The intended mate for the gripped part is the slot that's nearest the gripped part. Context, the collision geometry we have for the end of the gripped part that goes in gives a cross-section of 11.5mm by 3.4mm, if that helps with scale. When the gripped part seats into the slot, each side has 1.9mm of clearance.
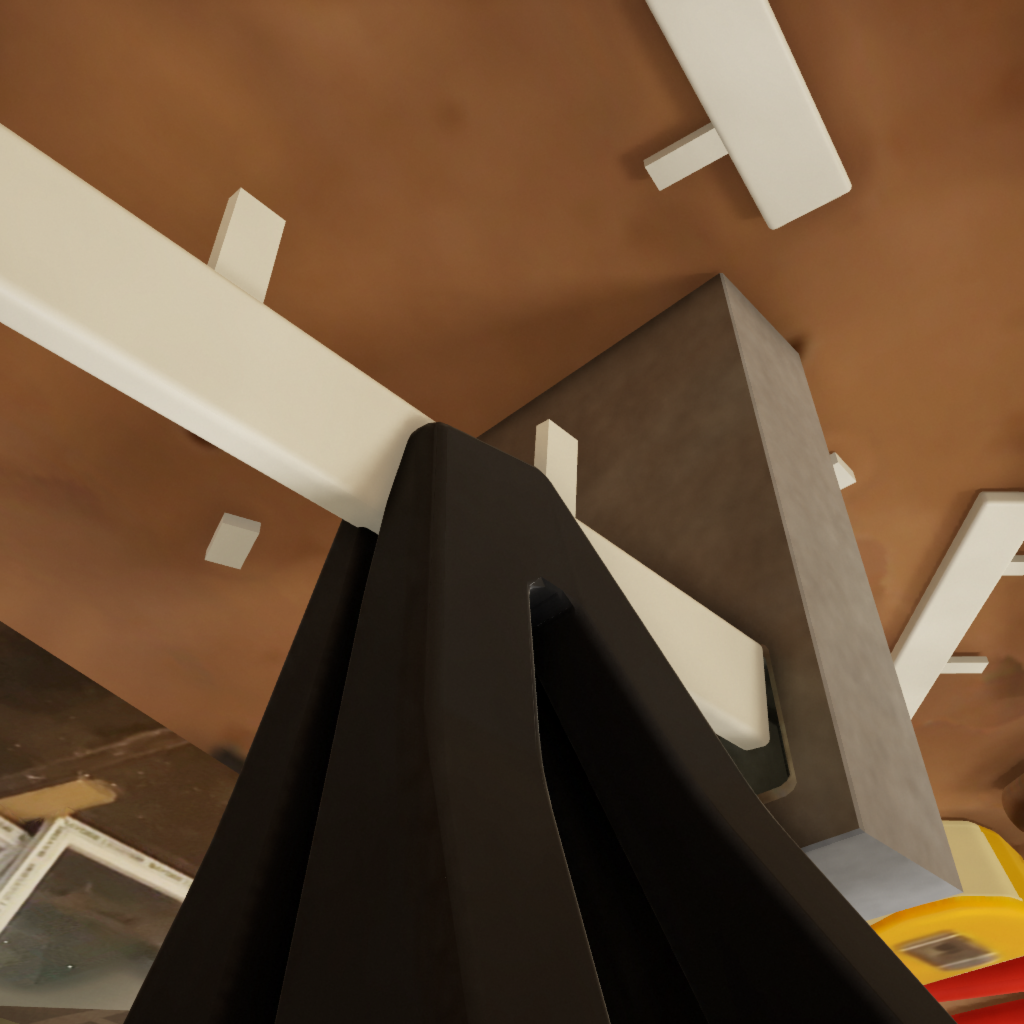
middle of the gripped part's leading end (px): [755, 698]
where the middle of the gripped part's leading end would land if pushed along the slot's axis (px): [760, 701]
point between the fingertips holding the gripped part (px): [454, 463]
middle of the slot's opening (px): [747, 725]
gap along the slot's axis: 1 mm

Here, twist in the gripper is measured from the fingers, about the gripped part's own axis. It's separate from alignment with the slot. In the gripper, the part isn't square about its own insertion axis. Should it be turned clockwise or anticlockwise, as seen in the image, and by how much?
anticlockwise, 7.1°

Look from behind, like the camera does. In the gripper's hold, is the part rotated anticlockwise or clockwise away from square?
It's rotated clockwise by 7.1 degrees.
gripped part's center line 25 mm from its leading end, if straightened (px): [606, 597]

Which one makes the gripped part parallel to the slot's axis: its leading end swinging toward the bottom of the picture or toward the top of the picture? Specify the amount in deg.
1.2° down

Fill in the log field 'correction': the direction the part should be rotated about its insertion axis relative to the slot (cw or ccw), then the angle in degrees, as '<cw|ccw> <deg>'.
ccw 7.7

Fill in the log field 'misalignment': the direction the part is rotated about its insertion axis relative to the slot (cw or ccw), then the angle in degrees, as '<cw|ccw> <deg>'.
cw 7.7
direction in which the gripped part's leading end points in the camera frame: [0.68, 0.45, 0.57]
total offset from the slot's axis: 3 mm
